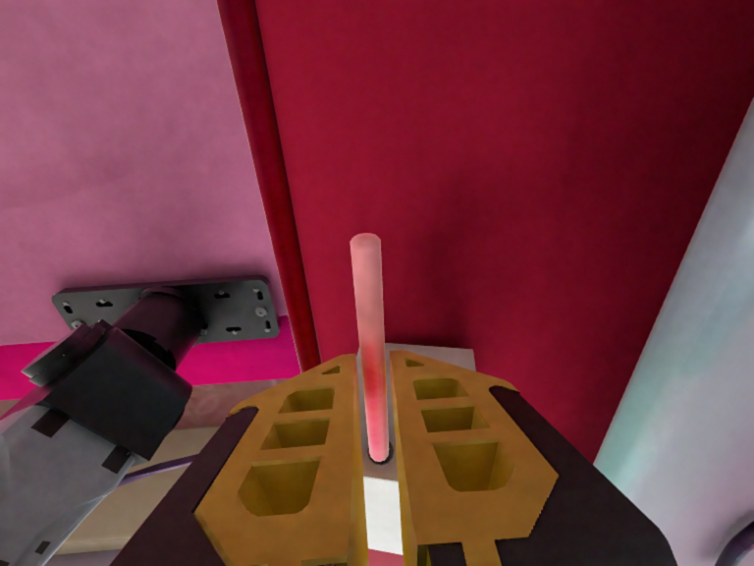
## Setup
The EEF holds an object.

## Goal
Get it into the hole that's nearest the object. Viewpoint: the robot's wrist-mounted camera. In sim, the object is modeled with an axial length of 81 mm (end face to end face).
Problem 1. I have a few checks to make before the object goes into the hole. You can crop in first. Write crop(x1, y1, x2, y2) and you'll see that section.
crop(330, 370, 470, 510)
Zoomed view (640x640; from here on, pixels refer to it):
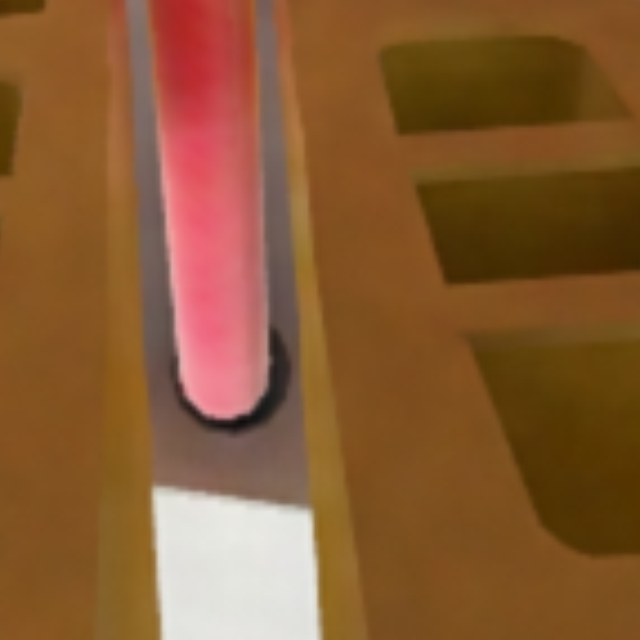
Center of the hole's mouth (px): [231, 369]
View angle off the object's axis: 32°
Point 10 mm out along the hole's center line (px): [225, 291]
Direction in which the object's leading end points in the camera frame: [0.04, 0.86, 0.50]
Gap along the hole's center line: 4 mm
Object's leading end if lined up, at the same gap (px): [228, 338]
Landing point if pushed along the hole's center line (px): [227, 405]
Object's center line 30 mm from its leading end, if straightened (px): [203, 107]
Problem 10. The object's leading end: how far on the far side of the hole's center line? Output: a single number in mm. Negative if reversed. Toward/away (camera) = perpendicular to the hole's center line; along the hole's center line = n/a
-3
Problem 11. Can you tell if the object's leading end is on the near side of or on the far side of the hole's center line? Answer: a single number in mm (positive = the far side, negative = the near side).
-3
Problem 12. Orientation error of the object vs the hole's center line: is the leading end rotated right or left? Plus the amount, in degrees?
0°
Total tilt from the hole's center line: 0°
